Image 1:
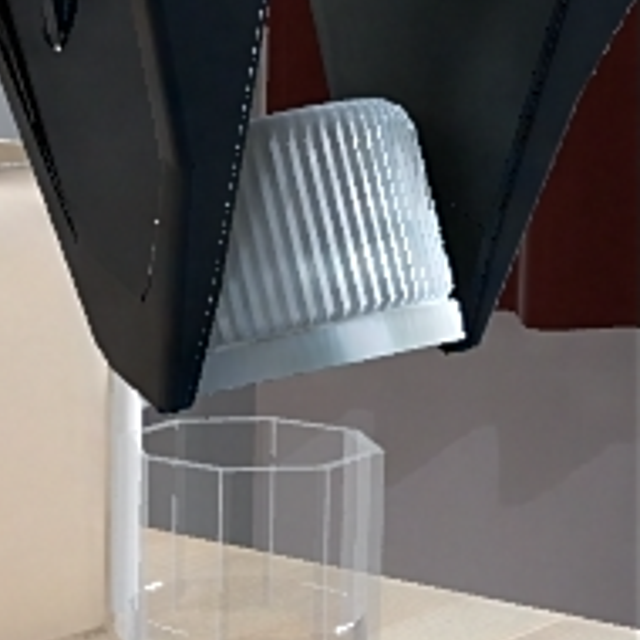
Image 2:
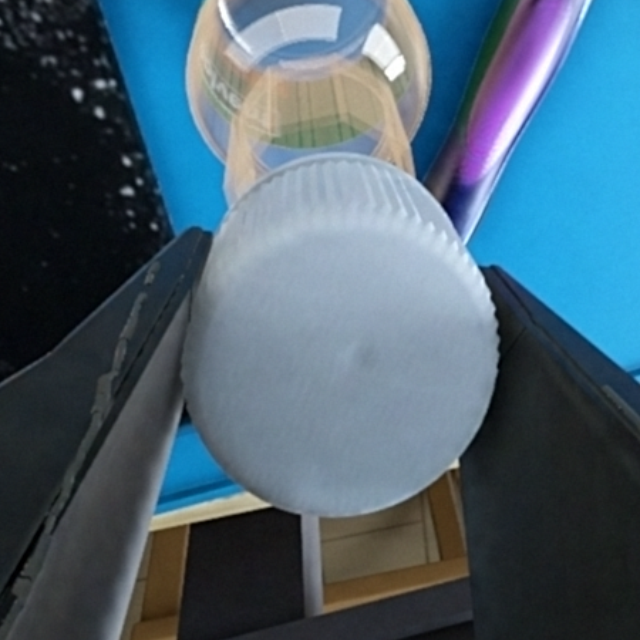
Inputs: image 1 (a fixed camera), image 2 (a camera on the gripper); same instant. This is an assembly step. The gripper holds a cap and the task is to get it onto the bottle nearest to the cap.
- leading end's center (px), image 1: (300, 373)
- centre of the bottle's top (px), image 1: (248, 443)
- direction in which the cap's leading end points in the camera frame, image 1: [0.21, 0.98, -0.05]
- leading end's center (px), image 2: (334, 276)
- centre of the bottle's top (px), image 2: (325, 200)
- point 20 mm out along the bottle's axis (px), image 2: (336, 303)
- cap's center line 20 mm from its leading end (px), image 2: (343, 351)
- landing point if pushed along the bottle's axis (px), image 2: (330, 239)
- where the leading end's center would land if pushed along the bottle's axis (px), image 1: (298, 452)
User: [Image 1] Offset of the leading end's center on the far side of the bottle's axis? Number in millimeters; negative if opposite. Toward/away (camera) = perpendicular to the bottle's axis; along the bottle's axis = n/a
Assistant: -3.6
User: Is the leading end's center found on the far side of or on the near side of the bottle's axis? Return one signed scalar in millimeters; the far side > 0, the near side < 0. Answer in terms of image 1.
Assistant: -3.6
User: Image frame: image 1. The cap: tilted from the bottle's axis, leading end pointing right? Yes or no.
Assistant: yes
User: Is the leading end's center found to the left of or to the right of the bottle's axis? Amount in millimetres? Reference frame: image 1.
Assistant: right, 5.0 mm
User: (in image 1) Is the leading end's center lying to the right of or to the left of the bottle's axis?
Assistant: right
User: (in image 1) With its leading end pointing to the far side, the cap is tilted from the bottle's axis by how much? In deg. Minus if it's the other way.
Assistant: -11
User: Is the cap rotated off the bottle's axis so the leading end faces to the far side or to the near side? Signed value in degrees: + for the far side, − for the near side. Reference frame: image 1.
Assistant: -11
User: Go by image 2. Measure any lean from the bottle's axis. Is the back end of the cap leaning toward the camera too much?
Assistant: Yes
